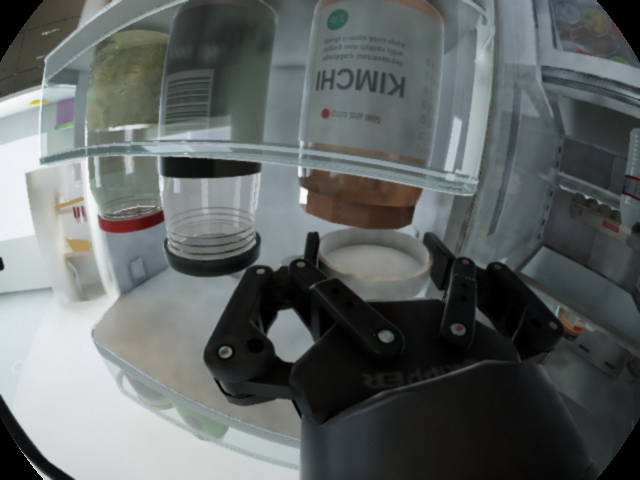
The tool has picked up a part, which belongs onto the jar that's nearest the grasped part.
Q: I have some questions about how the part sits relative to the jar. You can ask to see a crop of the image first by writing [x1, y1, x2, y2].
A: [200, 60, 500, 360]
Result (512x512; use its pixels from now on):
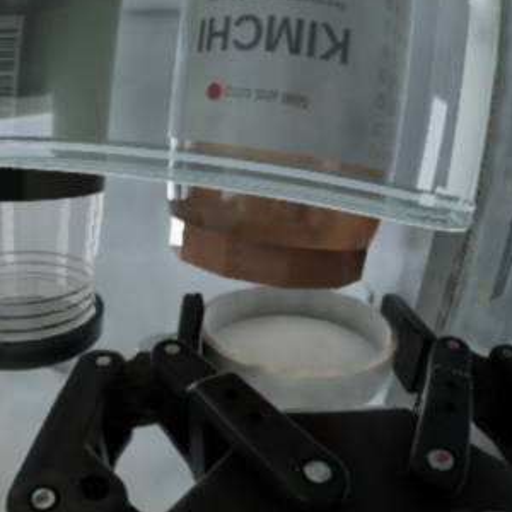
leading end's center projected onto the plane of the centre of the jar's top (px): (309, 263)
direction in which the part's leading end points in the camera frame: [0.00, -0.91, -0.41]
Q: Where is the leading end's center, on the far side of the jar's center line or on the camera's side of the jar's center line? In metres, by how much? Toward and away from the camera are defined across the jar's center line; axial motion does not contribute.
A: Hard to tell from this view: probably between 0.0090 m to the camera's side and 0.0010 m to the far side. A closer look or another angle would help.
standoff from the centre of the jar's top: 0.0215 m
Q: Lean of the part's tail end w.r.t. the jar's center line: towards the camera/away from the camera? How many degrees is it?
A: away, 3.3 degrees
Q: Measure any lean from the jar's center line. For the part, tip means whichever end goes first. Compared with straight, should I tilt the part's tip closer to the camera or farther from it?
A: Farther from the camera.
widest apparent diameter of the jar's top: 191 px
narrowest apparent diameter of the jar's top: 50 px
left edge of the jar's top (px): (173, 240)
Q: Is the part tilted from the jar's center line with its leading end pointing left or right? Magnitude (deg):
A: left, 5.7 degrees
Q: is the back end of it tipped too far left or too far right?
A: right
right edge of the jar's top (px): (360, 272)
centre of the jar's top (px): (266, 255)
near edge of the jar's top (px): (255, 284)
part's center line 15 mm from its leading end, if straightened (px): (290, 356)
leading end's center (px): (298, 319)
